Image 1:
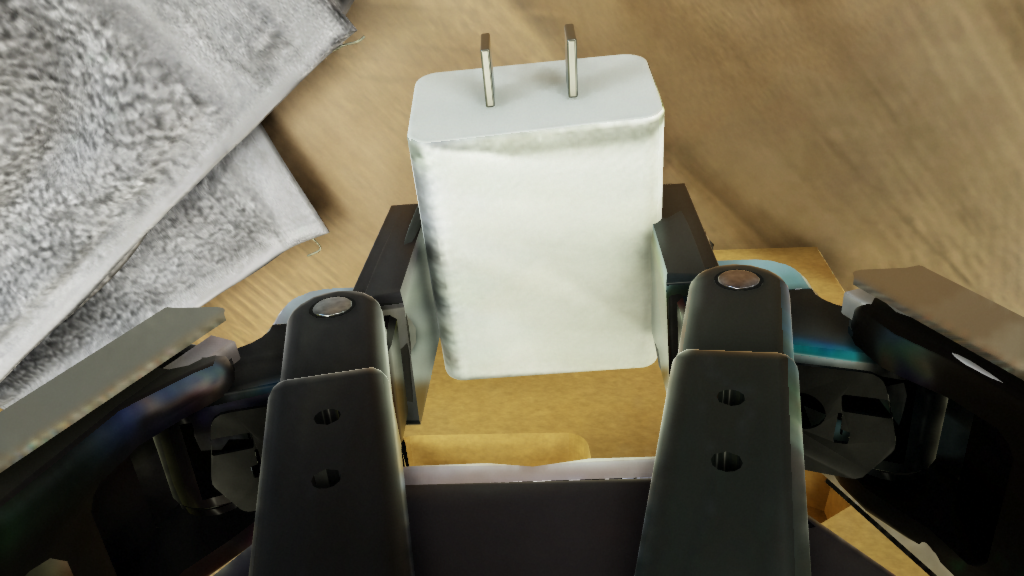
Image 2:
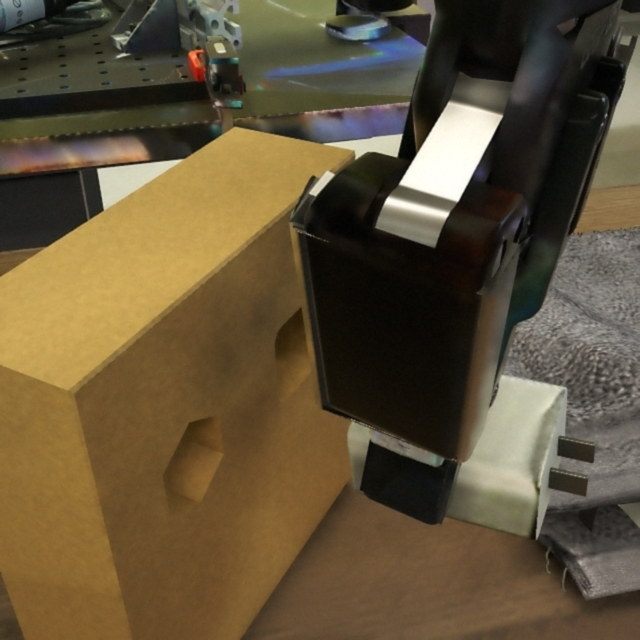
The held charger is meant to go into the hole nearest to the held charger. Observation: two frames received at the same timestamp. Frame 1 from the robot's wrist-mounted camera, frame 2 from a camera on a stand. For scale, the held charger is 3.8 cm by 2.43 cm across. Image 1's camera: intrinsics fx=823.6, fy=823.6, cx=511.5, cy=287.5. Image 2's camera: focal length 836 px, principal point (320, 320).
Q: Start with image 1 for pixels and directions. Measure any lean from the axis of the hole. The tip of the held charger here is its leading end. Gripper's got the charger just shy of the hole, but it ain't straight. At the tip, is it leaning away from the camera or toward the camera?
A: Away
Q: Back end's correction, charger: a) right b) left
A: a
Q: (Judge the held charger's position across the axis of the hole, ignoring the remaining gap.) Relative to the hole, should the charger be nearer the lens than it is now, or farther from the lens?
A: Nearer
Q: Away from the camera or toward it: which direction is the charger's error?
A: Away from the camera.
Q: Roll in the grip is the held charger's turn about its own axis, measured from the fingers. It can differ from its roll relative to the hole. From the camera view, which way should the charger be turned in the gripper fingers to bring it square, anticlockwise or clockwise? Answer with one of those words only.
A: clockwise
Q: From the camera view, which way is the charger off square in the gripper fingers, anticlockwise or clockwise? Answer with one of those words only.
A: anticlockwise
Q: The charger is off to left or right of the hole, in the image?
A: Right
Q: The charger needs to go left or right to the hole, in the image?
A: Left
